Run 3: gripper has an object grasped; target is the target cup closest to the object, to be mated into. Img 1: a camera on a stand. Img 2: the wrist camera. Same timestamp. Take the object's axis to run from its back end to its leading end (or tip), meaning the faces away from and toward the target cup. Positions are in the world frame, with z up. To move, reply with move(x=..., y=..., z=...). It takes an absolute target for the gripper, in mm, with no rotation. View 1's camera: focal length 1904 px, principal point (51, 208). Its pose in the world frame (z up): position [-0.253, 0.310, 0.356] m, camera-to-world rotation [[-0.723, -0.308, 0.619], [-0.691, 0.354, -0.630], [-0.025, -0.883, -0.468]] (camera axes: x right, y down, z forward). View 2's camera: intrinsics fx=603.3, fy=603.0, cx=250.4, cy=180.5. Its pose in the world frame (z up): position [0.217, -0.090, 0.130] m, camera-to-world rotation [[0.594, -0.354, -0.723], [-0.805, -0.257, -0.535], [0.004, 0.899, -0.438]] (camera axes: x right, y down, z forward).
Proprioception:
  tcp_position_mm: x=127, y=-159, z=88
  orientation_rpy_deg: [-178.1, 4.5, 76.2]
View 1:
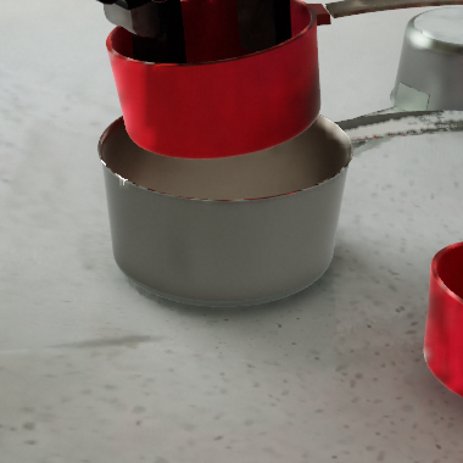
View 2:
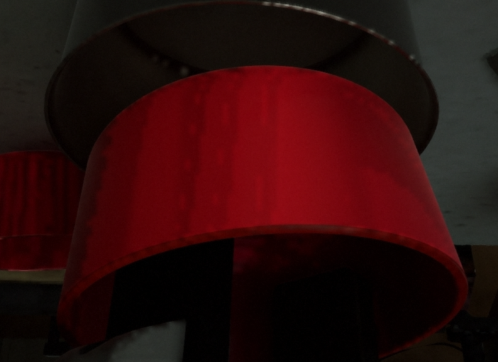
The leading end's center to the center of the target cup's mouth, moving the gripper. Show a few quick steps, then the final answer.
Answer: Now at x=127, y=-159, z=88
Move by x=-1, y=1, z=-8
x: 127 - 1 = 126
y: -159 + 1 = -158
z: 88 - 8 = 80
So: move(x=126, y=-158, z=80)
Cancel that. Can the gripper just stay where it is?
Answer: move(x=127, y=-159, z=88)
